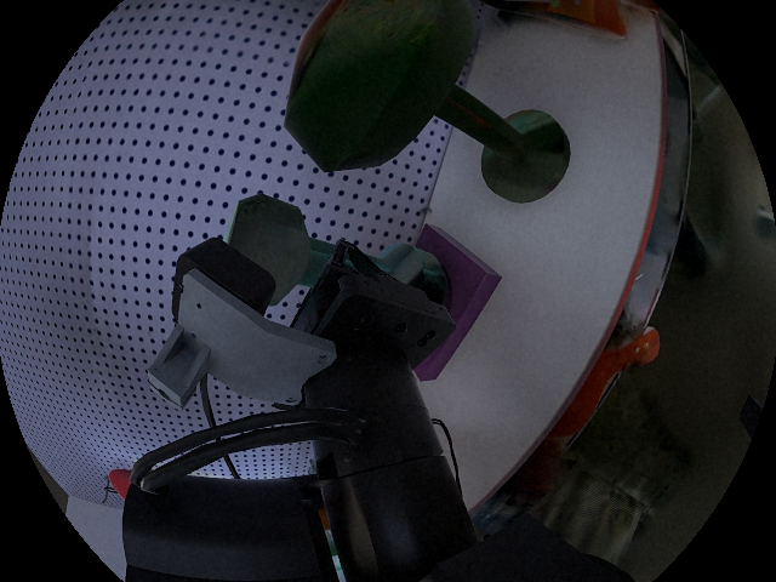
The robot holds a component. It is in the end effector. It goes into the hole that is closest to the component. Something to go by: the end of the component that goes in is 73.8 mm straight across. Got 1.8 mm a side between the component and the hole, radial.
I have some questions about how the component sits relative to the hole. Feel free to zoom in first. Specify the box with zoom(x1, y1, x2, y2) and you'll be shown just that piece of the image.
zoom(220, 110, 540, 430)
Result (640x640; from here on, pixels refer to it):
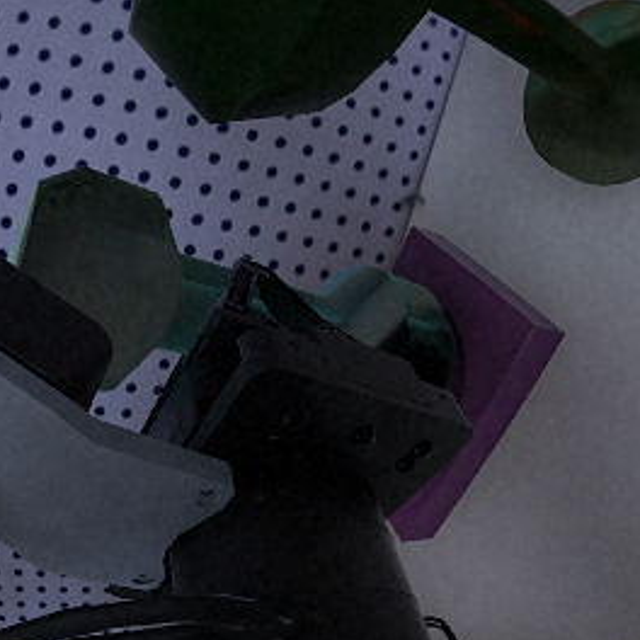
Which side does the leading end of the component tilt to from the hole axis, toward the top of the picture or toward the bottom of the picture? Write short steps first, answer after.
Leading end at [404, 360]
50 mm back along its center line: [328, 341]
If it were straight, that would be at [317, 350]
The difference has a component of 9.4 px toward the top of the picture
At about 2.24 px/mm, that's 9.4 / 2.24 = 4.2 mm
Its rear end leans asin(4.2 / 50) = 5° that way, so its leading end points toward the bottom of the picture
So: down
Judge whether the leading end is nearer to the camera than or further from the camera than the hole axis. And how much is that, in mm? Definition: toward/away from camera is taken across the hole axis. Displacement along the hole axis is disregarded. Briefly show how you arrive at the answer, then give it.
Leading end at [404, 360], hole at [411, 374]
Gap along the axis ≈ 5.8 mm
Pushed straight in, it lands at [413, 361]
Its miss has a component of 0.4 px nearer to the camera
Scale that way ≈ 1.24 px/mm
Offset = 0.4 / 1.24 = 0.3 mm
So: 0.3 mm nearer
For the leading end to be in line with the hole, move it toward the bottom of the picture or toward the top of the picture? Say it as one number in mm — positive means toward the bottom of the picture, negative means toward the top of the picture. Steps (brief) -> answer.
Leading end at [404, 360], hole at [411, 374]
Gap along the axis ≈ 5.8 mm
Pushed straight in, it lands at [413, 361]
Its miss has a component of 12.6 px toward the top of the picture
Scale that way ≈ 1.97 px/mm
Offset = 12.6 / 1.97 = 6.4 mm
So: 6.4
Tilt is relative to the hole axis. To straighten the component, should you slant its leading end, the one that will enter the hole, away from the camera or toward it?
toward
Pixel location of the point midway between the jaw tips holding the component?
[226, 307]
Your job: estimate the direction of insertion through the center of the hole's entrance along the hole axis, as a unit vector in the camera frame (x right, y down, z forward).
[0.85, 0.10, 0.52]
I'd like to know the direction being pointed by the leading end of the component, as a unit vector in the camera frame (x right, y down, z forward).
[0.75, 0.17, 0.64]
